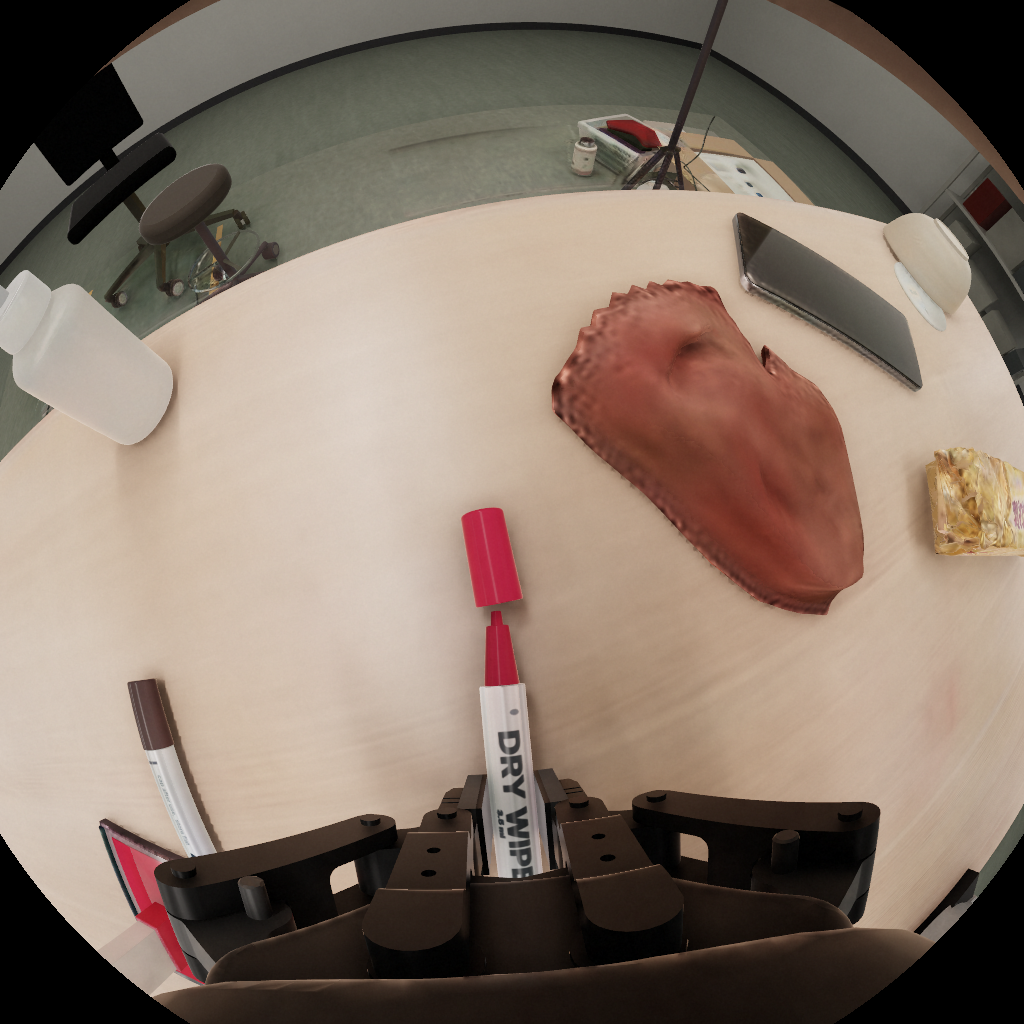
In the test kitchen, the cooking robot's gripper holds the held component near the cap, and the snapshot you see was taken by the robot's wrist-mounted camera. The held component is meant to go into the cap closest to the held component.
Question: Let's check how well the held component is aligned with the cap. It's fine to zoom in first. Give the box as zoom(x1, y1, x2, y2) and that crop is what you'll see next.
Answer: zoom(430, 570, 550, 690)
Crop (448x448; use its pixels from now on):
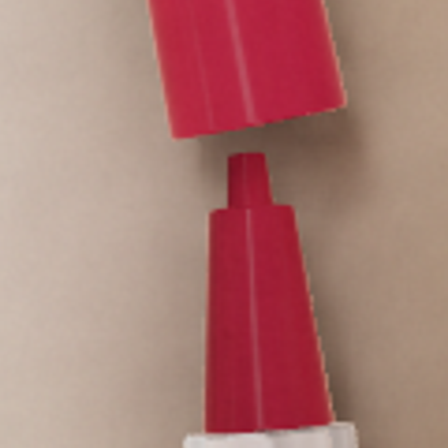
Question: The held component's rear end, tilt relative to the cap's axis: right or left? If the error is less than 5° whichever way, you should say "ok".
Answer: left
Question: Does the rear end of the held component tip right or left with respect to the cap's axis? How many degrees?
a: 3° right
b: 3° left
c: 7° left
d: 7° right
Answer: c
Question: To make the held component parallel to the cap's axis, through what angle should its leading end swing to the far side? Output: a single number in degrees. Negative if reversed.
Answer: -10
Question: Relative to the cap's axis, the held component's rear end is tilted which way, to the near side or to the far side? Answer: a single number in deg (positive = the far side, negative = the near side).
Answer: -10
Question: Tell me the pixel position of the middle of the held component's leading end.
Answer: (246, 155)
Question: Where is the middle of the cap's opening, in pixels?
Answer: (259, 123)
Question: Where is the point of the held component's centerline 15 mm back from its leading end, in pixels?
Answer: (259, 315)
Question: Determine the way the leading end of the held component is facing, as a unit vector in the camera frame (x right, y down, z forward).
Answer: [-0.09, -0.93, 0.37]
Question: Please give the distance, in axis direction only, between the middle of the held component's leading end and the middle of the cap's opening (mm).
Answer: 2.6 mm
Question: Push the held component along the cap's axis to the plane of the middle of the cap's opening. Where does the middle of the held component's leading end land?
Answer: (240, 127)
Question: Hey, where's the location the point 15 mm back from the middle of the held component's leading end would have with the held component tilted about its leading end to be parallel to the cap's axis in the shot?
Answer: (278, 311)
